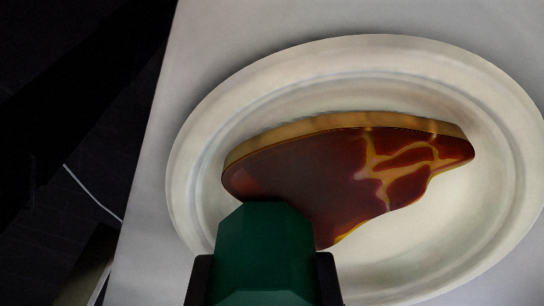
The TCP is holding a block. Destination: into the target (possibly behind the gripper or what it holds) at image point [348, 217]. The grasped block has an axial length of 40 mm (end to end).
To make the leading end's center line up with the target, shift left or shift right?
right
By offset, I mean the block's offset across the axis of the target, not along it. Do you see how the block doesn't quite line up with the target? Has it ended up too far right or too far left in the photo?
It's ended up too far left.
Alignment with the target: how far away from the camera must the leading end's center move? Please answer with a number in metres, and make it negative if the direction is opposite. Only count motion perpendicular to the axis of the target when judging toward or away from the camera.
-0.0028
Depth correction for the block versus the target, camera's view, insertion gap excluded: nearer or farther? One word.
nearer
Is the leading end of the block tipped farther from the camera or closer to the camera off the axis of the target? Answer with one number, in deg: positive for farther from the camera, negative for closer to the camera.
+6
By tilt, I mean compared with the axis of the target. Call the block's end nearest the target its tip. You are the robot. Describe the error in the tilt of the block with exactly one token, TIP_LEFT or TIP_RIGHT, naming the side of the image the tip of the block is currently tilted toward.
TIP_LEFT
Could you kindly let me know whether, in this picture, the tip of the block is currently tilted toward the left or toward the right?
The tip is tilted toward the left.
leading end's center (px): [265, 236]
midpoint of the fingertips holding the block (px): [265, 270]
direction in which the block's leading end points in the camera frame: [-0.01, -0.53, 0.85]
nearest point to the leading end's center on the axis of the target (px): [350, 229]
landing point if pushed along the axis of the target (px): [266, 223]
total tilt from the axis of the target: 7 degrees
